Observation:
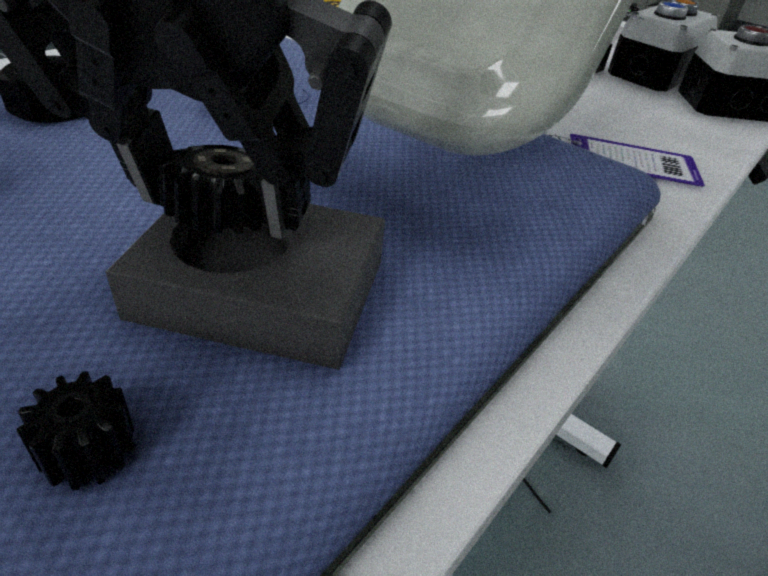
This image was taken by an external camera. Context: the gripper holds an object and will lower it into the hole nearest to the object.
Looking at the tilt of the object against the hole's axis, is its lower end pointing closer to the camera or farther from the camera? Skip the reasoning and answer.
Closer
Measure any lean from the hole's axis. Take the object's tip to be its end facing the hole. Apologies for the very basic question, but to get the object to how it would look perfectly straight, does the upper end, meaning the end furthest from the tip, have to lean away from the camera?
No
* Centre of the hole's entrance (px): (232, 235)
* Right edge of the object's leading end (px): (281, 209)
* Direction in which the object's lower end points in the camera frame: [-0.18, 0.83, 0.54]
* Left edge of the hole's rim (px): (169, 241)
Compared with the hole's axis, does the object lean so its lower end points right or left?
Left
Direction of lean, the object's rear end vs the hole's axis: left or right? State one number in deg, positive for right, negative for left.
7
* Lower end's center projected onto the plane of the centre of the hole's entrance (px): (225, 226)
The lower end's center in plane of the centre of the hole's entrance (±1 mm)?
No
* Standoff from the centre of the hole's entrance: 10.4 mm
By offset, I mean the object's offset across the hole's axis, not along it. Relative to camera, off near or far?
Far
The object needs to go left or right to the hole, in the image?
Right
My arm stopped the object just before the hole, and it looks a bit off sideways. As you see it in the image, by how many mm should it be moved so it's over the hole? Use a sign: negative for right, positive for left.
-2.5 mm
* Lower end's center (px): (223, 207)
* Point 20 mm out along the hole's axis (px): (228, 197)
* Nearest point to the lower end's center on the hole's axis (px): (230, 216)
